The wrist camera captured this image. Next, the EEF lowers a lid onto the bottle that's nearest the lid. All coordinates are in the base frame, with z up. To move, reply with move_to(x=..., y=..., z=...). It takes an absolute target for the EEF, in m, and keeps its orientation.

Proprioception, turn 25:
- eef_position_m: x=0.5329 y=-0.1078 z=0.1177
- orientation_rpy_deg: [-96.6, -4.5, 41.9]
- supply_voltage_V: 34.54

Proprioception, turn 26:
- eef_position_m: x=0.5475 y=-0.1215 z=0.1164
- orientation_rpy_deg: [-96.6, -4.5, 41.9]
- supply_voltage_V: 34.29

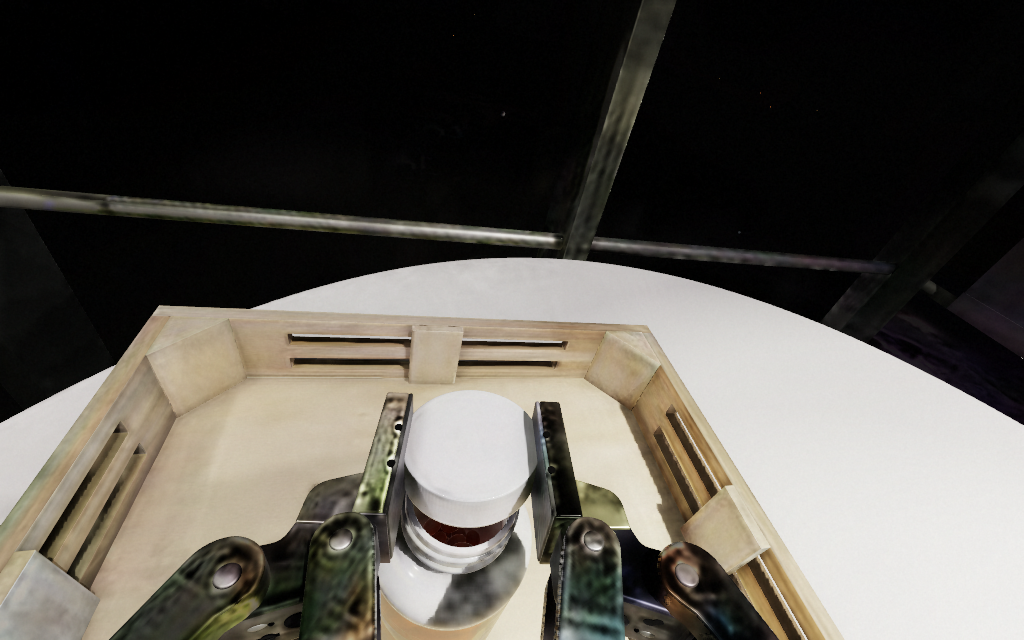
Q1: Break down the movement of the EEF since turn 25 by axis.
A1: x=0.0146 y=-0.0137 z=-0.0013

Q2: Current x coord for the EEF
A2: 0.5475

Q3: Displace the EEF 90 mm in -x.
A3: move_to(x=0.4575, y=-0.1215, z=0.1164)
